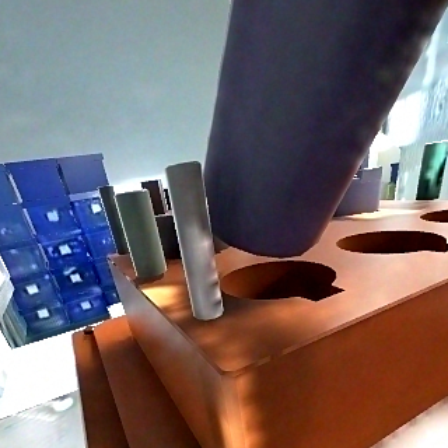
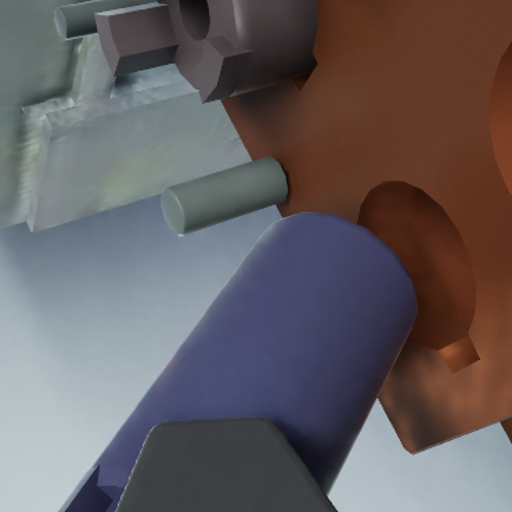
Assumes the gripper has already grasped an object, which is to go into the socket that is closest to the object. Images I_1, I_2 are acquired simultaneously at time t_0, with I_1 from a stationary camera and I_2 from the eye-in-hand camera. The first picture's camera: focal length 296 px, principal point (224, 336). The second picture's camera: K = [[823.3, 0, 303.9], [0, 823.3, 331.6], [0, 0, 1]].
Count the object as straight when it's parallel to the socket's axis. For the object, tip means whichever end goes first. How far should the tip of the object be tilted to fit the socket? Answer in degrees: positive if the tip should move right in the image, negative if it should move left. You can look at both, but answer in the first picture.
+23°

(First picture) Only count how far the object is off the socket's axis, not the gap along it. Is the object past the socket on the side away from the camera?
Yes

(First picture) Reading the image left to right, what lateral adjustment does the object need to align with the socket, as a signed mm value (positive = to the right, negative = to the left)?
+4.8 mm

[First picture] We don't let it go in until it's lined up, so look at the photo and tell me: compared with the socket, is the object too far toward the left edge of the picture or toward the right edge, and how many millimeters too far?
Toward the left edge, 4.8 mm

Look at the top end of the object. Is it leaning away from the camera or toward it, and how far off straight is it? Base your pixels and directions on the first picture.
Toward the camera, 20 degrees

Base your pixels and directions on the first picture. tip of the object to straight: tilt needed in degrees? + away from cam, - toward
-20°

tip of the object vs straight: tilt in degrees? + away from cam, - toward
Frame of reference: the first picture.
+20°
